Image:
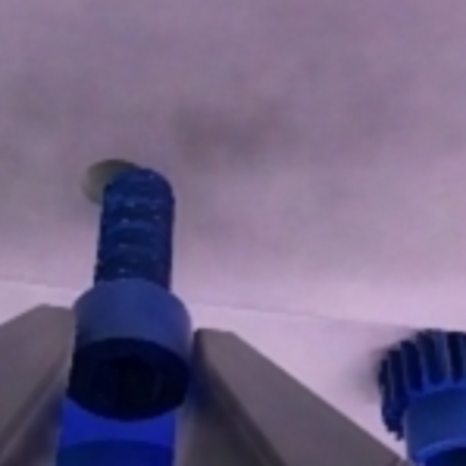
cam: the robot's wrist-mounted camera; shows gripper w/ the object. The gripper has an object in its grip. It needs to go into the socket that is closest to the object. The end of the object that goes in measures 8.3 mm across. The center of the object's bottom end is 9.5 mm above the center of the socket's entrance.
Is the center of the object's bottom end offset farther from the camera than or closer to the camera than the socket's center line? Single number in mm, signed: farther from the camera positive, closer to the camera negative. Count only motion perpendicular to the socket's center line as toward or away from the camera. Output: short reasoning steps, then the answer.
Leading end at (139, 195), socket at (116, 185)
Gap along the axis ≈ 9.5 mm
Pushed straight in, it lands at (142, 138)
Its miss has a component of 49.0 px closer to the camera
Scale that way ≈ 5.67 px/mm
Offset = 49.0 / 5.67 = 8.6 mm
Final answer: -8.6

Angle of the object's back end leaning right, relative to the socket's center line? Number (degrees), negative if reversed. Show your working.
Leading end at (139, 195)
20 mm back along its center line: (133, 319)
If it were straight, that would be at (131, 335)
The difference has a component of 0.8 px right
At about 9.71 px/mm, that's 0.8 / 9.71 = 0.1 mm
Its back end leans asin(0.1 / 20) = 0° that way
Final answer: 0

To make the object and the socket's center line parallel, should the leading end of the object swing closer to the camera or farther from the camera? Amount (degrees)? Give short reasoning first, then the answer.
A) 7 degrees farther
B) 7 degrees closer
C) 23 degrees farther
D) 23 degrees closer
Leading end at (139, 195)
20 mm back along its center line: (133, 319)
If it were straight, that would be at (131, 335)
The difference has a component of 14.9 px closer to the camera
At about 5.74 px/mm, that's 14.9 / 5.74 = 2.6 mm
Its back end leans asin(2.6 / 20) = 7° that way, so its leading end points farther from the camera
Final answer: B

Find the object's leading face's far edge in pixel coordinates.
(137, 222)

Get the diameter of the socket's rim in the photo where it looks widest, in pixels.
71

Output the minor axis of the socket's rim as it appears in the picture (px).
48

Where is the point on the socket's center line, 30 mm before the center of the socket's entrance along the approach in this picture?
(101, 383)

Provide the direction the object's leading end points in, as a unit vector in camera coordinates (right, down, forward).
[0.09, -0.58, 0.81]
